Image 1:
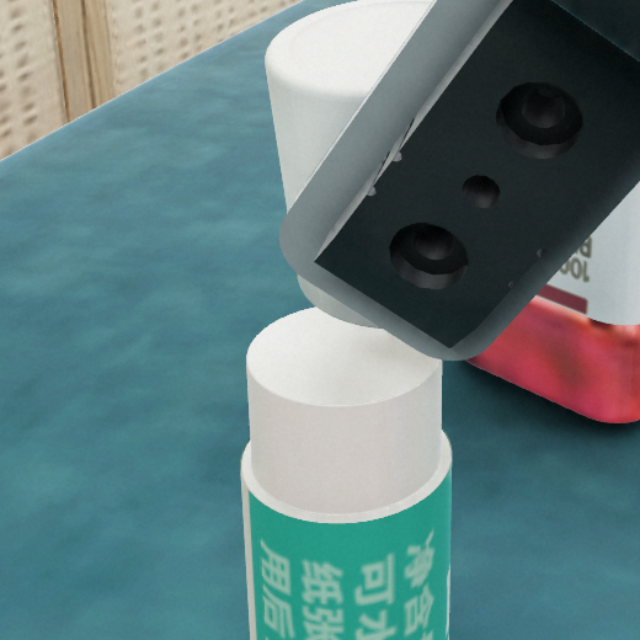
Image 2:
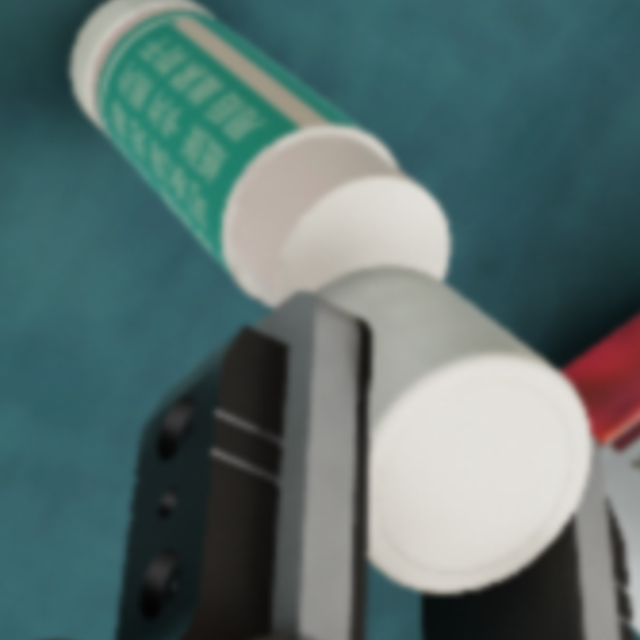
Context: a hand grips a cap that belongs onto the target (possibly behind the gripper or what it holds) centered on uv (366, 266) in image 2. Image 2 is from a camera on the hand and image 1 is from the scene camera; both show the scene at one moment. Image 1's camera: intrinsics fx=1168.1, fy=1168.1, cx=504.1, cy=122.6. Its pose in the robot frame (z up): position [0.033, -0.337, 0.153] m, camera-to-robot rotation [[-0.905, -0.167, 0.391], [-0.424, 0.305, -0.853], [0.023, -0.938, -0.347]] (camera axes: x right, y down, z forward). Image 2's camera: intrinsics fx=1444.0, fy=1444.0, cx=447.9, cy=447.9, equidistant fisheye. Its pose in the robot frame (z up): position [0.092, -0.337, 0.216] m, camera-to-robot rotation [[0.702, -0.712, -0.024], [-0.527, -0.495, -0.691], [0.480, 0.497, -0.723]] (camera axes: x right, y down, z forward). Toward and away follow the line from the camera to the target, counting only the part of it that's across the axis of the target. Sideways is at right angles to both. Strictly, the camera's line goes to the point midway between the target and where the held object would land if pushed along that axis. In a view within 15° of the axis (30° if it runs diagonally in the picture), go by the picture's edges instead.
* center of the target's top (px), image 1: (345, 349)
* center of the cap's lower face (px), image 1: (414, 260)
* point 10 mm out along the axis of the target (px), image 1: (343, 270)
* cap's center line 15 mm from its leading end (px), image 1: (402, 137)
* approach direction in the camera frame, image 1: [-0.02, 0.94, 0.35]
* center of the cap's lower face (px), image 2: (373, 375)
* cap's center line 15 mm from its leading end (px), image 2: (430, 431)
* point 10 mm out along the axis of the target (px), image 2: (406, 303)
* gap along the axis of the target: 12 mm
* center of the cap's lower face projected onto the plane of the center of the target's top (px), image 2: (325, 325)
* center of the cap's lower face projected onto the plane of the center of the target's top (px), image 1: (415, 359)
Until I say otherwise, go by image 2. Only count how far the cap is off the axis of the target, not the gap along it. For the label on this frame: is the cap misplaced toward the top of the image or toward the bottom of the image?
Bottom
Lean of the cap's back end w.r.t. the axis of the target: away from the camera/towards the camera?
towards
